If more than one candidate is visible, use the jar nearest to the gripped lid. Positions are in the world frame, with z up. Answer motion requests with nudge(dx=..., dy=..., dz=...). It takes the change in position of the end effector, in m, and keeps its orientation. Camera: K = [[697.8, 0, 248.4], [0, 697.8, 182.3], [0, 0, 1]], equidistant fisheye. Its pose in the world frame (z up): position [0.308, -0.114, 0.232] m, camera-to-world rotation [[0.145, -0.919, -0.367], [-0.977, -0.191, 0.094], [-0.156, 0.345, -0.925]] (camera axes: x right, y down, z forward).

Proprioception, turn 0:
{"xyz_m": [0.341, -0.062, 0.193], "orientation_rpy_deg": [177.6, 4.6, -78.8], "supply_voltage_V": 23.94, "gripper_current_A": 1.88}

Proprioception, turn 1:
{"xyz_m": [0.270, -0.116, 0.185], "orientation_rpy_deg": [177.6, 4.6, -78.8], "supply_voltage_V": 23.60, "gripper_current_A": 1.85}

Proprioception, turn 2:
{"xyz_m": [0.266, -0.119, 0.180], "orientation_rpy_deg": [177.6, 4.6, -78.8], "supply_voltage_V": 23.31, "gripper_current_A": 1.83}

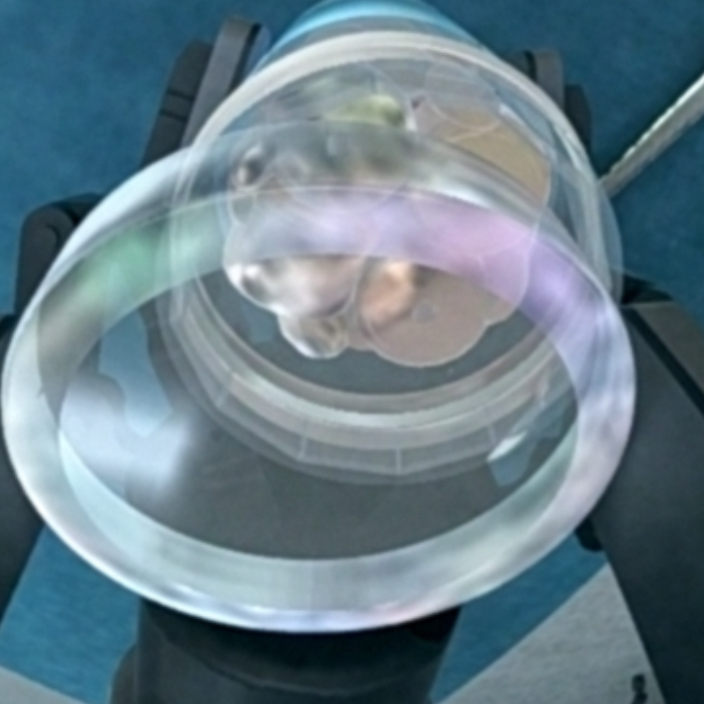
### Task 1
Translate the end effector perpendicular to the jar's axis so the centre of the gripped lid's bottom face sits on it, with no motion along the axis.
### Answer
nudge(dx=0.005, dy=-0.007, dz=0.000)
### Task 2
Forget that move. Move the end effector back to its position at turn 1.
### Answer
nudge(dx=0.004, dy=0.003, dz=0.005)
